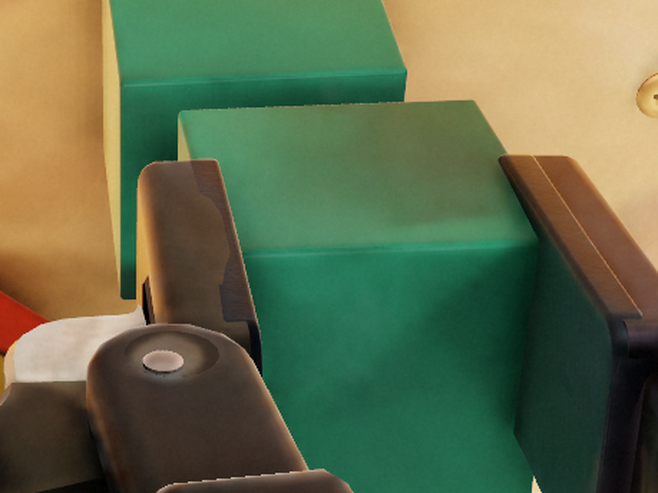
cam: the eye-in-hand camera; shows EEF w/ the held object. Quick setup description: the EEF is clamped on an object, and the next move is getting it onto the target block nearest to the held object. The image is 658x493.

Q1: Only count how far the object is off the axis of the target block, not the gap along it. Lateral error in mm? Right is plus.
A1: 5 mm
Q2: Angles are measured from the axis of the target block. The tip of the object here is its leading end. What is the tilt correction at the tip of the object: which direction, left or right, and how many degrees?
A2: Right, 3.0°
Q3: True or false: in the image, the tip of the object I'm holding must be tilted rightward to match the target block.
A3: True
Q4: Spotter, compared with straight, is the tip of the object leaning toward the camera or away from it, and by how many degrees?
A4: Away from the camera, 9.5°
